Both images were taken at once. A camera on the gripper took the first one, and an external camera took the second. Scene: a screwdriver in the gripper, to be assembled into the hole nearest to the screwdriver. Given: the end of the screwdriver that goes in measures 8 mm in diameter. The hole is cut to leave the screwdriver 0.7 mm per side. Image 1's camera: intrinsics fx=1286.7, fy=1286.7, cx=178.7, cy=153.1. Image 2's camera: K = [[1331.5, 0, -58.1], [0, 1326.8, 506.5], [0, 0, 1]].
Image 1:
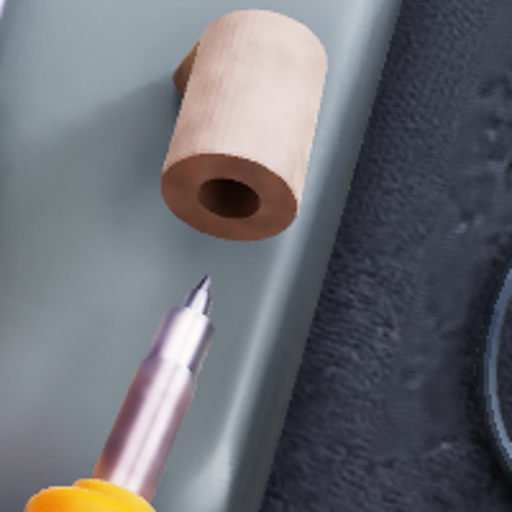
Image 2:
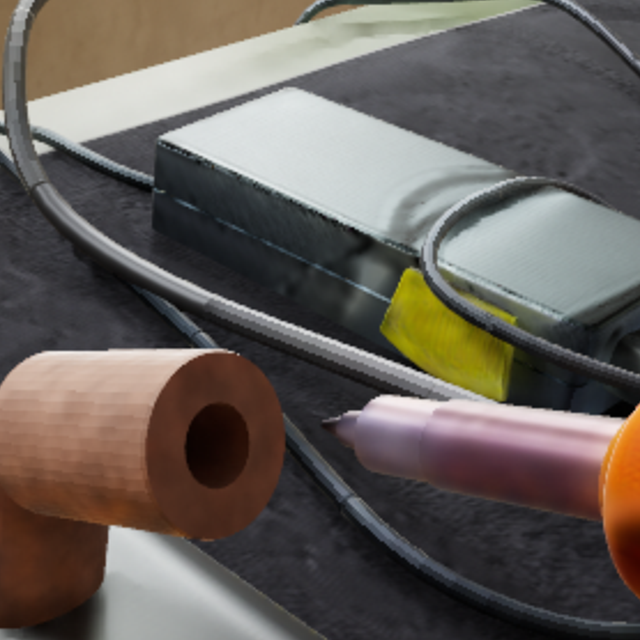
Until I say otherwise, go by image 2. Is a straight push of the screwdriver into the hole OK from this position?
No. Tilt the screwdriver's rear end 5 degrees toward the top of the picture and 6 degrees away from the viewer, pivoting on its leading end. Shift the screwdriver 2.9 mm toward the bottom of the picture and 2.0 mm away from the viewer. Then slide it straight in.
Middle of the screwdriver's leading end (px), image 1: (208, 276)
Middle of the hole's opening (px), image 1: (228, 198)
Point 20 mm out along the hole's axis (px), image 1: (201, 311)
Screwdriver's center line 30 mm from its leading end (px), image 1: (130, 467)
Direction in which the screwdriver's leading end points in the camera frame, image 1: [0.33, -0.72, 0.60]
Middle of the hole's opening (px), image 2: (217, 445)
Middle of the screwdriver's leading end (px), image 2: (324, 424)
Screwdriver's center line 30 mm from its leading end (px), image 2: (591, 468)
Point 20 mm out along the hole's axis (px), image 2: (364, 456)
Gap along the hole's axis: 16.5 mm
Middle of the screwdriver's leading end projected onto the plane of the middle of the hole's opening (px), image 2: (206, 418)
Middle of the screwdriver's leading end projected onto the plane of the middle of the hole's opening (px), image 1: (230, 184)
